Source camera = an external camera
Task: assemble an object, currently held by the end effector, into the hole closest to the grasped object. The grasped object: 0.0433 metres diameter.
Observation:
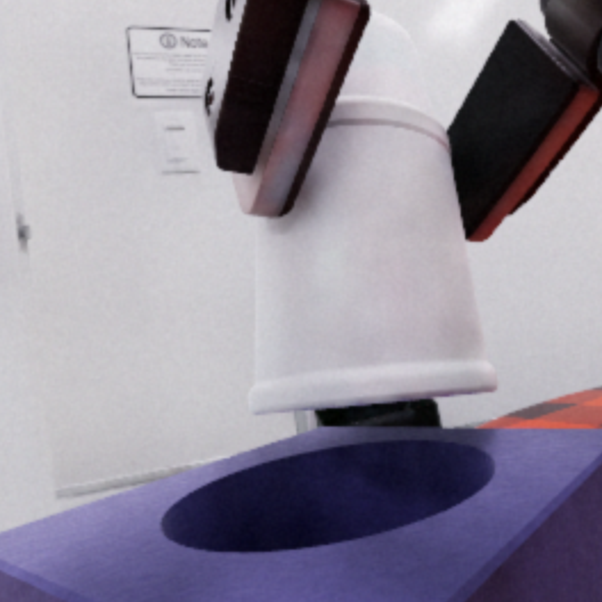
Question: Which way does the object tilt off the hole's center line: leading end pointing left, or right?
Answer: Left
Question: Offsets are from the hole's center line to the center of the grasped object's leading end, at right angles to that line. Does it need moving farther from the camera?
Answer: No.
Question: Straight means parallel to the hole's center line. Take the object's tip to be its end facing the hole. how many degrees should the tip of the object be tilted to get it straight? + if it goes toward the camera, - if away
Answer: -8°
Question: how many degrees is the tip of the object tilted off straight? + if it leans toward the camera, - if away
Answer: +8°
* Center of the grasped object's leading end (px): (375, 403)
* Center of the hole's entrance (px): (334, 480)
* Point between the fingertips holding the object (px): (352, 207)
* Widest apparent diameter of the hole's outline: 340 px
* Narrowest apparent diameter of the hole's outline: 95 px
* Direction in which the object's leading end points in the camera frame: [0.09, 0.98, -0.18]
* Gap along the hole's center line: 8 mm
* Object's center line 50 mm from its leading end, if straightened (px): (339, 126)
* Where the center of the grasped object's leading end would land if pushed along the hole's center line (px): (381, 445)
